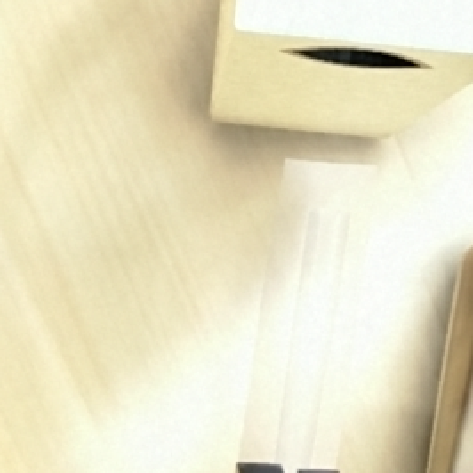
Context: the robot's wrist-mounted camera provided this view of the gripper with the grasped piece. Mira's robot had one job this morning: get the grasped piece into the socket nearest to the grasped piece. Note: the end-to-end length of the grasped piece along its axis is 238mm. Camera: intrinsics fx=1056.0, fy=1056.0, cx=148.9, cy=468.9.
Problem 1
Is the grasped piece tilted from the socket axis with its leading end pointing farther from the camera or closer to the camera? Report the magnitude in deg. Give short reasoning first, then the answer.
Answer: If it were straight, the grasped piece would be seen about 83° from end-on
It's seen about 97° from end-on
Its rear end leans 97 - 83 = 14° farther from the camera, so its leading end points closer to the camera
Answer: Closer, 14°

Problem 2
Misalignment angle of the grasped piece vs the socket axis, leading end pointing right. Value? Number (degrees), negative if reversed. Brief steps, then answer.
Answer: Leading end at (331, 161)
30 mm back along its center line: (302, 360)
If it were straight, that would be at (306, 370)
The difference has a component of 4.9 px left
At about 6.65 px/mm, that's 4.9 / 6.65 = 0.7 mm
Its rear end leans asin(0.7 / 30) = 1° that way, so its leading end points right
Answer: 1

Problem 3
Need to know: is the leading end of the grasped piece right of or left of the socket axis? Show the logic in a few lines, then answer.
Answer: Leading end at (331, 161), socket at (357, 58)
Gap along the axis ≈ 13.1 mm
Pushed straight in, it lands at (343, 65)
Its miss has a component of 13.5 px left
Scale that way ≈ 7.29 px/mm
Offset = 13.5 / 7.29 = 1.9 mm
Answer: Left

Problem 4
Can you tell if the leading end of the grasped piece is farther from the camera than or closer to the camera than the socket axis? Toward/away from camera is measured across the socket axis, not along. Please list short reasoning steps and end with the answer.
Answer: Leading end at (331, 161), socket at (357, 58)
Gap along the axis ≈ 13.1 mm
Pushed straight in, it lands at (343, 65)
Its miss has a component of 8.8 px farther from the camera
Scale that way ≈ 1.61 px/mm
Offset = 8.8 / 1.61 = 5.5 mm
Answer: Farther
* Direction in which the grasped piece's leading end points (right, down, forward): [0.08, -0.91, -0.41]
